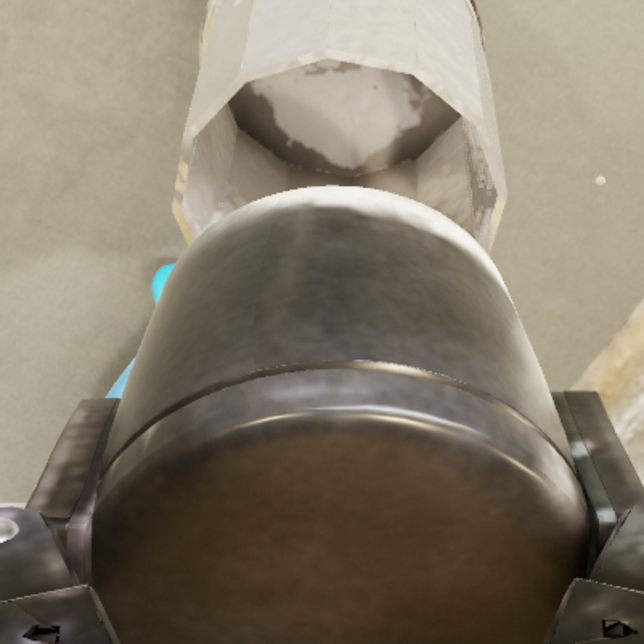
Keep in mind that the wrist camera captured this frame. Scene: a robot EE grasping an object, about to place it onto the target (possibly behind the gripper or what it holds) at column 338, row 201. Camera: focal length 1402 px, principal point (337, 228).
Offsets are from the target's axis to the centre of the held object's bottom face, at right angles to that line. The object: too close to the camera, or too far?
Too far
